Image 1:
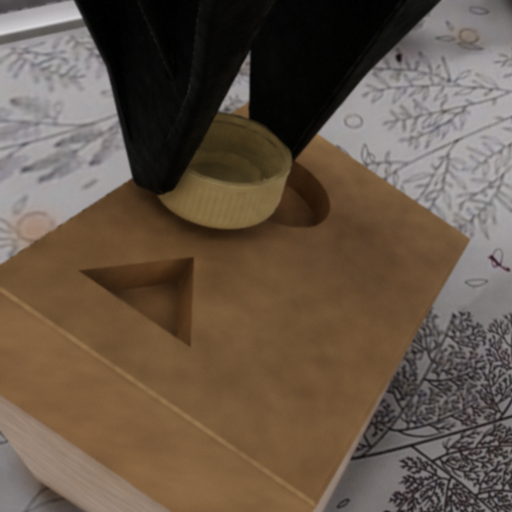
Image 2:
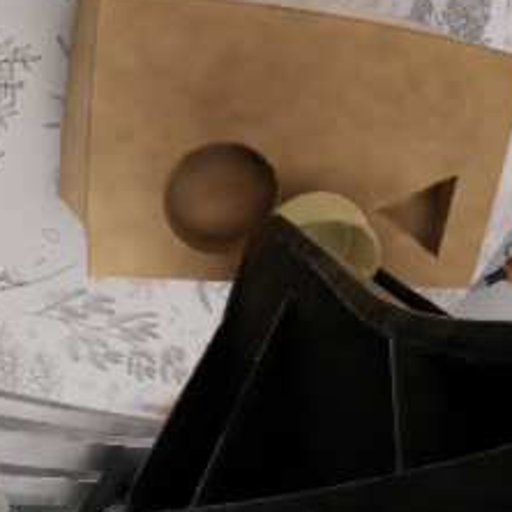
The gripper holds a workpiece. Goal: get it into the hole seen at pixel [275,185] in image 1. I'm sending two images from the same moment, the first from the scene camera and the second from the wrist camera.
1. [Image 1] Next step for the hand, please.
Swing the workpiece's rear end 12 deg to the right and 3 deg further from the camera, pivoting on its leading end. Shift the workpiece 11.9 mm to the right and 22.9 mm further from the camera. Then push it straight in.
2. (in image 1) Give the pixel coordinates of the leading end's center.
[216, 192]
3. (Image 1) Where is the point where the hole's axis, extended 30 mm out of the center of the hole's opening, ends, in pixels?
[326, 98]
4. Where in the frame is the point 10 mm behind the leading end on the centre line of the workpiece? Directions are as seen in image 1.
[224, 159]
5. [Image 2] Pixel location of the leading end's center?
[311, 236]
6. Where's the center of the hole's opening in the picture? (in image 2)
[222, 200]
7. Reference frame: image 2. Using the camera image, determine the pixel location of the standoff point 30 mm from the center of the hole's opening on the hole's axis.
[229, 246]
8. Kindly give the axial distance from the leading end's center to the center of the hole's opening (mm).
4.9
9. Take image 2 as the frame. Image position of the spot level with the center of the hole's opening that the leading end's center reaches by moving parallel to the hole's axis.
[308, 229]
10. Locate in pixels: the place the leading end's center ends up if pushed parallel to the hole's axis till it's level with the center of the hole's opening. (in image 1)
[208, 207]
